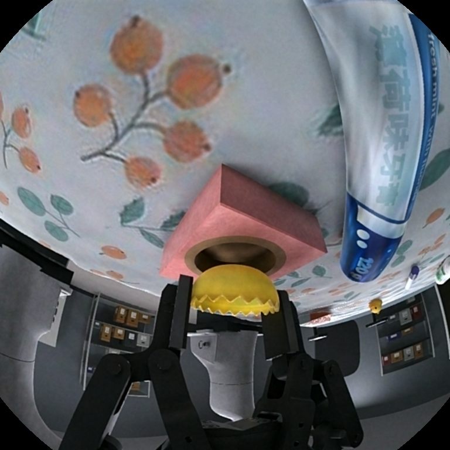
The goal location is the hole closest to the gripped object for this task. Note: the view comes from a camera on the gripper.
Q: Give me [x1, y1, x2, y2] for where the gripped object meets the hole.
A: [180, 210, 330, 360]
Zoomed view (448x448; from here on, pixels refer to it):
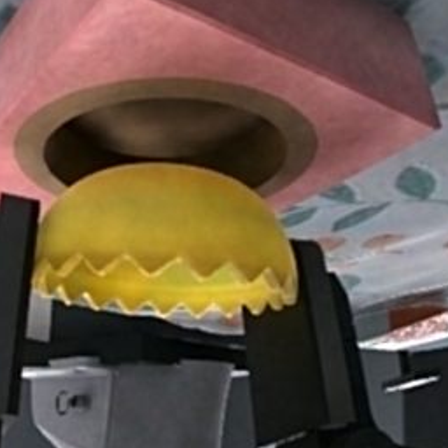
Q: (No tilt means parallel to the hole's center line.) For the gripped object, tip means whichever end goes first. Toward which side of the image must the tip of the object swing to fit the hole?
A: Left
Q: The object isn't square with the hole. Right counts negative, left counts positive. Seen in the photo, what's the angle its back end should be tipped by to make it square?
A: -4°
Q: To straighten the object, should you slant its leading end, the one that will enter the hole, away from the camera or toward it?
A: away
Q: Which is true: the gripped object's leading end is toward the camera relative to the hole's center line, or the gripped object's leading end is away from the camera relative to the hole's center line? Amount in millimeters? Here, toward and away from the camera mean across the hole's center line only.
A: toward, 0.3 mm
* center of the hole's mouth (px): (165, 163)
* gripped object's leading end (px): (166, 185)
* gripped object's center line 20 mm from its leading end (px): (159, 292)
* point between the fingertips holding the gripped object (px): (153, 265)
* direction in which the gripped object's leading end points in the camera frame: [0.08, -0.83, 0.55]
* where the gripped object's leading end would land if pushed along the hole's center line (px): (166, 162)
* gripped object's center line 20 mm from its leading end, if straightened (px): (167, 291)
